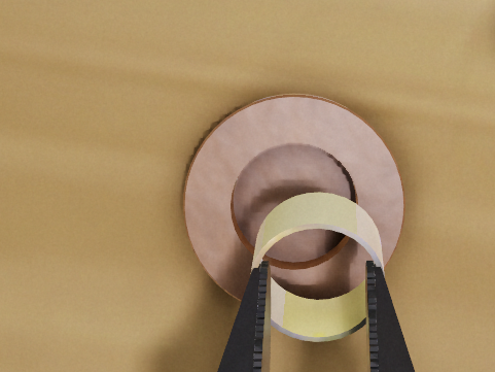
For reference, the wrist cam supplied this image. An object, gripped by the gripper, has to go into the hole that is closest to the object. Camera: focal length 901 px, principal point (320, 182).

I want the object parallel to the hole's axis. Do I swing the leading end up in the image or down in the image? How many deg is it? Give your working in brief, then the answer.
Leading end at (318, 249)
10 mm back along its center line: (317, 281)
If it were straight, that would be at (319, 262)
The difference has a component of 19.3 px down in the image
At about 6.76 px/mm, that's 19.3 / 6.76 = 2.9 mm
Its tail end leans asin(2.9 / 10) = 17° that way, so its leading end points up in the image
Answer: down, 17 deg

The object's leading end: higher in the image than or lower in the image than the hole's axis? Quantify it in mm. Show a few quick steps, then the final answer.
Leading end at (318, 249), hole at (294, 206)
Gap along the axis ≈ 17.0 mm
Pushed straight in, it lands at (316, 231)
Its miss has a component of 24.4 px down in the image
Scale that way ≈ 5.68 px/mm
Offset = 24.4 / 5.68 = 4.3 mm
Answer: lower, 4.3 mm

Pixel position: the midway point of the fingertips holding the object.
(317, 259)

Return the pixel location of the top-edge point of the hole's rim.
(294, 142)

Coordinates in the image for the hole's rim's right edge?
(358, 206)

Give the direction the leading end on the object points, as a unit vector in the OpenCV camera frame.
[0.01, -0.39, 0.92]
